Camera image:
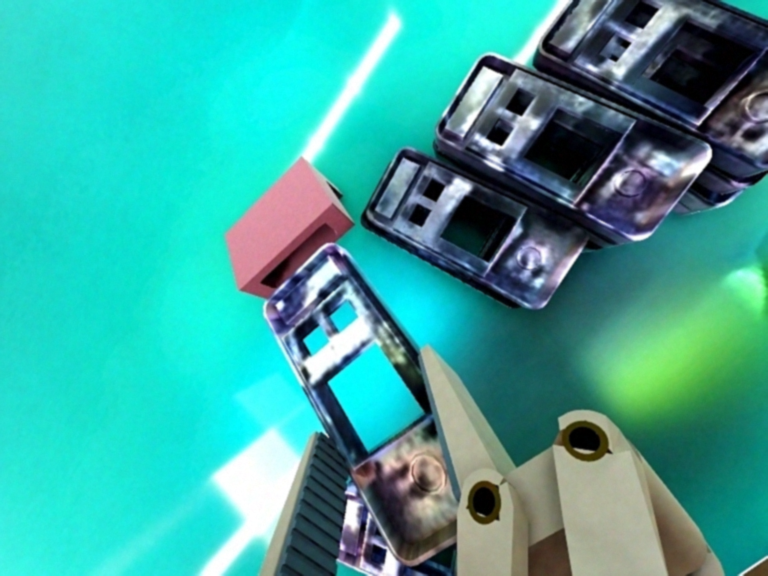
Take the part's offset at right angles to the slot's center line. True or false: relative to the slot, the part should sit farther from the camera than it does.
True
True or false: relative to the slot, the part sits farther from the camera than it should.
False
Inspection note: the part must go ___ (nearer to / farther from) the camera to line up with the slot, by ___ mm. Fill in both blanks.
Farther from, 11 mm
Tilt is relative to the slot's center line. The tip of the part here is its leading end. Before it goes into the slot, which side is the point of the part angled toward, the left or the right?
It's angled toward the left.
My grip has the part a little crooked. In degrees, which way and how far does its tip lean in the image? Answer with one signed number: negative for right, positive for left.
7.8°
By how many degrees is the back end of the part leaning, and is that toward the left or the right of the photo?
7.8°, toward the right.
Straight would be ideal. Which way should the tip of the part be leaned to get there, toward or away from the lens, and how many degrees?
Away from the lens, 9.8°
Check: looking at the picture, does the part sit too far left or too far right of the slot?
Too far left
